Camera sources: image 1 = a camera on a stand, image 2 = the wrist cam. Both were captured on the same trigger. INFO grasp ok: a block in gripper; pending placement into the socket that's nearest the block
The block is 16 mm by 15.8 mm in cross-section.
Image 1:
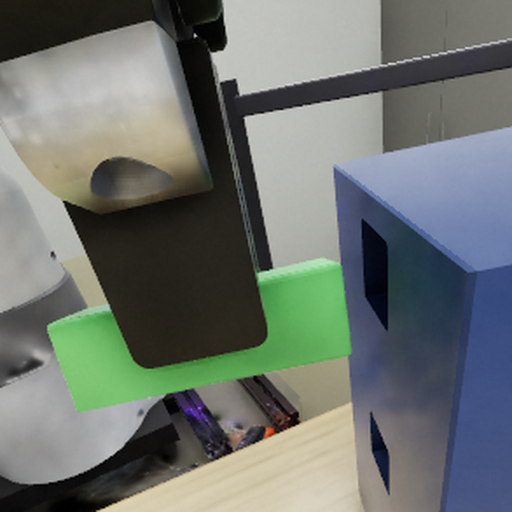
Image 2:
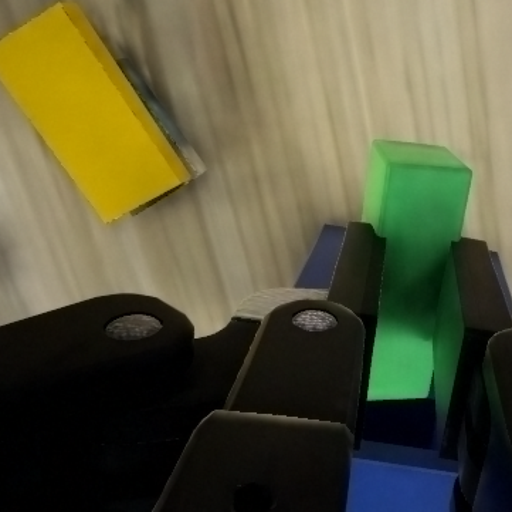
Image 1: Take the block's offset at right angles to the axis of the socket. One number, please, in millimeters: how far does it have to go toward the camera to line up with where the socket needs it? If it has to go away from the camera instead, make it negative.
-4.4 mm
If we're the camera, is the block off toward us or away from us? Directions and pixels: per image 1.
toward us
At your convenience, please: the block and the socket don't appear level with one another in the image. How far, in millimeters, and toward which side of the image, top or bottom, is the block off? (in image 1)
Toward the bottom, 4.1 mm
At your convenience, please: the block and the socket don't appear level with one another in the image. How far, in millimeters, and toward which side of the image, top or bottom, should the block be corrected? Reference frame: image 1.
Toward the top, 4.1 mm
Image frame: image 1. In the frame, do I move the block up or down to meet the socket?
up
